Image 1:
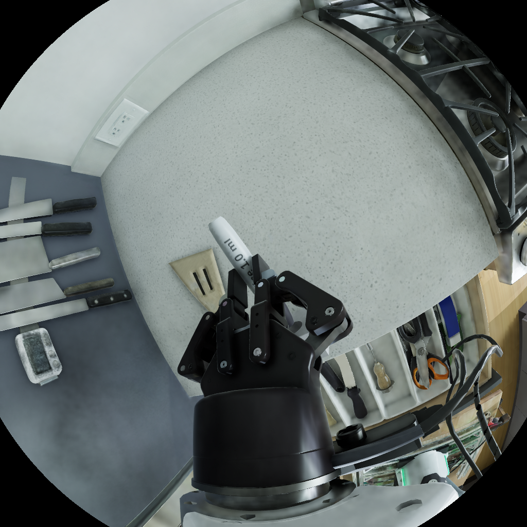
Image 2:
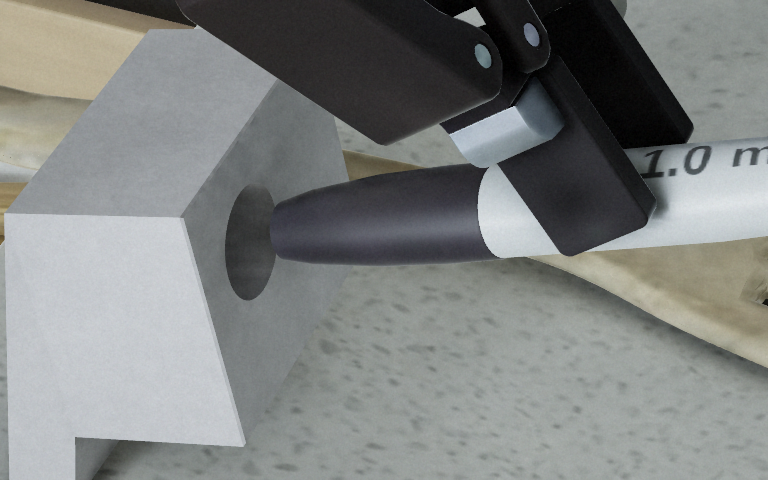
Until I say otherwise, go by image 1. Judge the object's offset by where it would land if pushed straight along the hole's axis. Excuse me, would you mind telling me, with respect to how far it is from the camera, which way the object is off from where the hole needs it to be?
Too near the camera
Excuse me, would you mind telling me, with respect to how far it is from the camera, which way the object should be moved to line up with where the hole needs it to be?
Farther from the camera
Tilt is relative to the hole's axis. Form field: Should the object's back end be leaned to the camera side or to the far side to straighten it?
The back end should be leaned 9° to the far side.
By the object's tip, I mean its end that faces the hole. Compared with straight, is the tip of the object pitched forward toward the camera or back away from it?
The tip is pitched back away from the camera.
